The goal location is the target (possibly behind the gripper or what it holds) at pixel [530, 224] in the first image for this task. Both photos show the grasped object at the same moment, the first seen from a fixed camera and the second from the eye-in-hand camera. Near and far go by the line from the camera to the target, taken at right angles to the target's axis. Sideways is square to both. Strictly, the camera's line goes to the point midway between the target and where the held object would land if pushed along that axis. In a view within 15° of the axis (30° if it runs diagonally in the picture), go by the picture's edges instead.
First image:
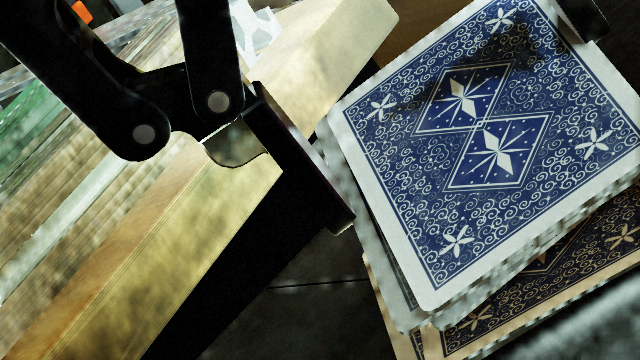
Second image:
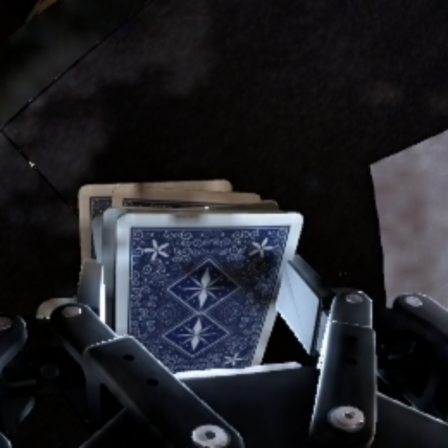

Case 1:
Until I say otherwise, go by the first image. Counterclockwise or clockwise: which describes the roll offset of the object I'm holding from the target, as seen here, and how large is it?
Counterclockwise, 6°.
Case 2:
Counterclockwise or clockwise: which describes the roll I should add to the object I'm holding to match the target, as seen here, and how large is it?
Clockwise, 6°.
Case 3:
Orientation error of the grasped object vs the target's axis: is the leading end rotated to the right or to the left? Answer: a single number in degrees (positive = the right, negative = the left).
5
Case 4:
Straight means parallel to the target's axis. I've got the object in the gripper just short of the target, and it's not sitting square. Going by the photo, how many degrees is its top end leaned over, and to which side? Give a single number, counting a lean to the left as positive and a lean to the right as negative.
5°
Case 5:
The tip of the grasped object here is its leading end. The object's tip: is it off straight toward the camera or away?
Away, by 17°.
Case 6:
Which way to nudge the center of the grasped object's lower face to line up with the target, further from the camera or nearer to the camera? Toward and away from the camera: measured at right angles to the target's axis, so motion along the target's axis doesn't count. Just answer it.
nearer
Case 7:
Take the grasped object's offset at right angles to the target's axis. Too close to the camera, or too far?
Too far.
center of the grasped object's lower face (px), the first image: x=475, y=148
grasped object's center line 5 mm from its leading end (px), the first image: x=464, y=135
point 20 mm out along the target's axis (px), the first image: x=488, y=156
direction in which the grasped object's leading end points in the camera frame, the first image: [0.56, 0.62, 0.55]
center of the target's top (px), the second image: x=178, y=289
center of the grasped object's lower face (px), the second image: x=187, y=304
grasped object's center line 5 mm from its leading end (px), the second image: x=188, y=313
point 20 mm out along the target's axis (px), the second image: x=189, y=311
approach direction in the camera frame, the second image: [-0.12, -0.21, 0.97]
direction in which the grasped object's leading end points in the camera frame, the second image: [-0.02, -0.48, 0.88]
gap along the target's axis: 22 mm
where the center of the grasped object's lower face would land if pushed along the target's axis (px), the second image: x=175, y=281
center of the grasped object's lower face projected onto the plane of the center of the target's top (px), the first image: x=521, y=222
